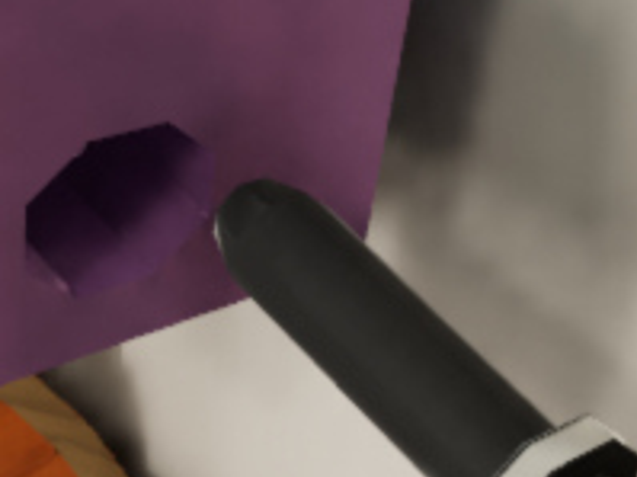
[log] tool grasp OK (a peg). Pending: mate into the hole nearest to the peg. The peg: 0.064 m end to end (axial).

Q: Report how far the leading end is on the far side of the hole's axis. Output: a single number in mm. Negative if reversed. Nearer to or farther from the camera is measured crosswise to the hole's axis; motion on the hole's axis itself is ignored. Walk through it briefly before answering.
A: Leading end at [246, 207], hole at [123, 211]
Gap along the axis ≈ 3.8 mm
Pushed straight in, it lands at [213, 175]
Its miss has a component of 31.0 px further from the camera
Scale that way ≈ 10.58 px/mm
Offset = 31.0 / 10.58 = 2.9 mm
=> 2.9
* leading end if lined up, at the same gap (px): [155, 245]
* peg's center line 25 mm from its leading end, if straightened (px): [491, 446]
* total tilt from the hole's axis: 0°
